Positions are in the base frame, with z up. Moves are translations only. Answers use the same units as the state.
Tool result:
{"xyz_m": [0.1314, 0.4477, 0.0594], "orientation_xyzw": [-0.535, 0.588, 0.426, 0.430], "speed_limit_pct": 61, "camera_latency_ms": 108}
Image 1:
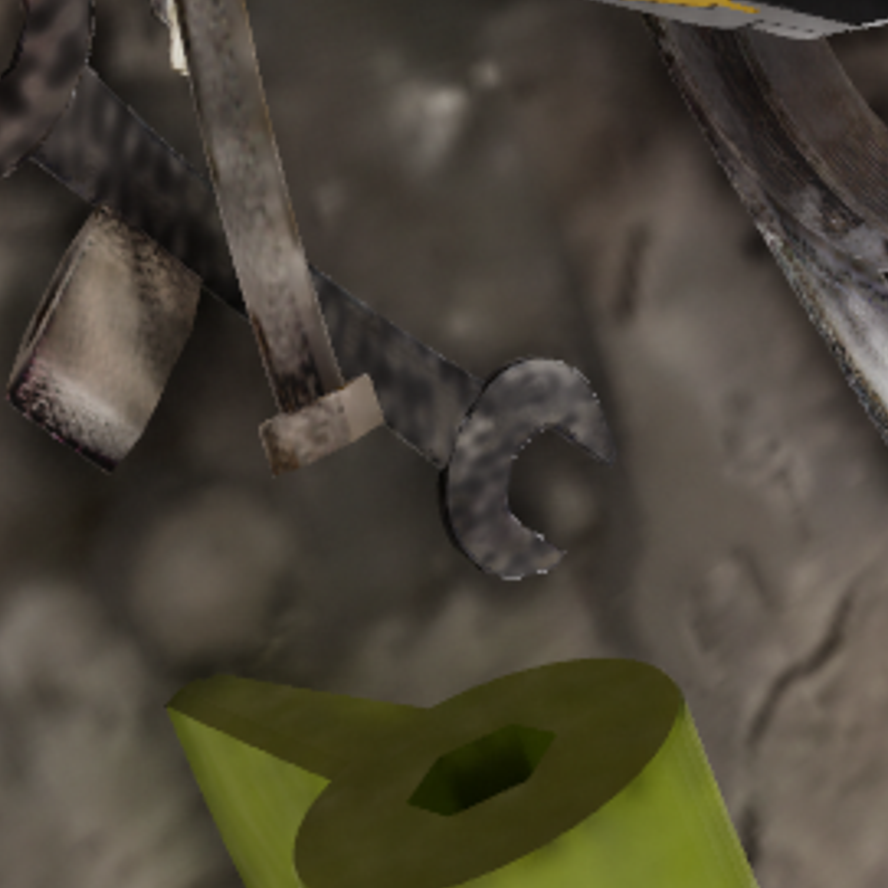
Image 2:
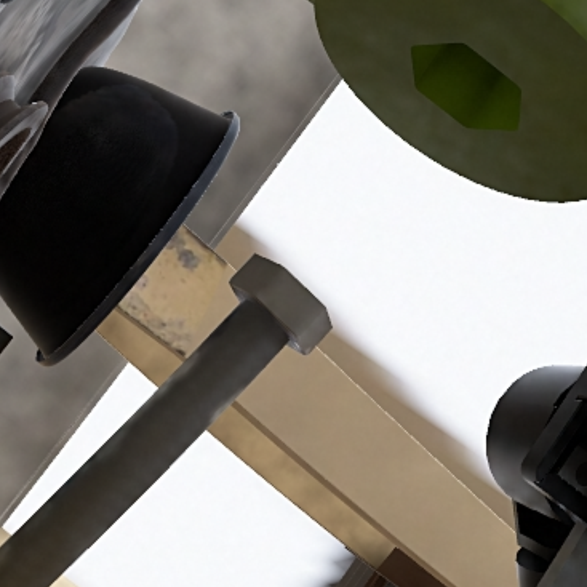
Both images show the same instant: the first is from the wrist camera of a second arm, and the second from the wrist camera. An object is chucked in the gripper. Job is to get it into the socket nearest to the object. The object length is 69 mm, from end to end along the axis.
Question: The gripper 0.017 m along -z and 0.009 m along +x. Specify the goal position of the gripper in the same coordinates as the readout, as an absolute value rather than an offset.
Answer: [0.1404, 0.4477, 0.0424]
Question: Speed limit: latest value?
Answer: 61%
